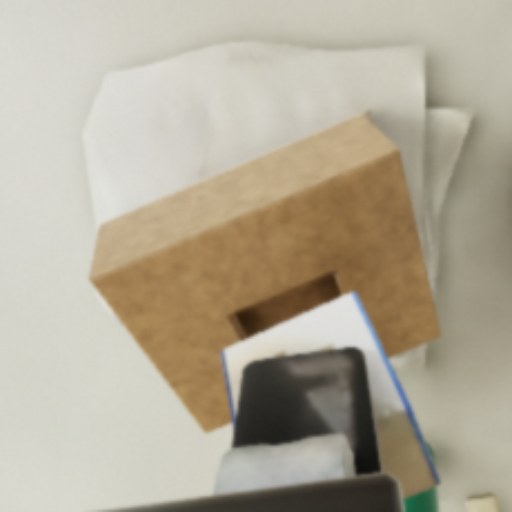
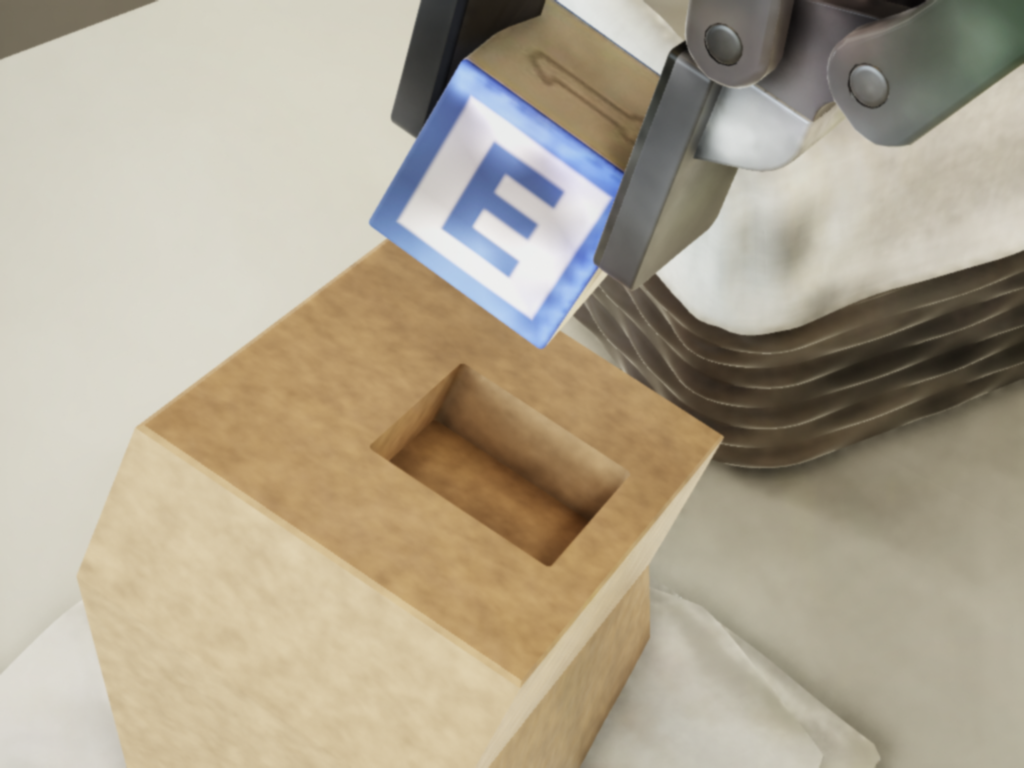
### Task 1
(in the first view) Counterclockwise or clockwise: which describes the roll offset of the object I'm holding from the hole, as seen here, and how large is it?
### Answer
Counterclockwise, 3°.

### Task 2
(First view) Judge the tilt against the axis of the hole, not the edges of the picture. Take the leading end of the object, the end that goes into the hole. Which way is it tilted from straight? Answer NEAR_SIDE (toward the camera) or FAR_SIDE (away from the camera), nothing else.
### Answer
NEAR_SIDE

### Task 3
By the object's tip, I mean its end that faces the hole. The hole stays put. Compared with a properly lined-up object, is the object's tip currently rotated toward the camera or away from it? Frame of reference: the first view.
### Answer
The tip is rotated 6° toward the camera.

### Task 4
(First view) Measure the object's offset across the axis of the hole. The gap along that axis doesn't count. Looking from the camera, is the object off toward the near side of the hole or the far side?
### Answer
Near side
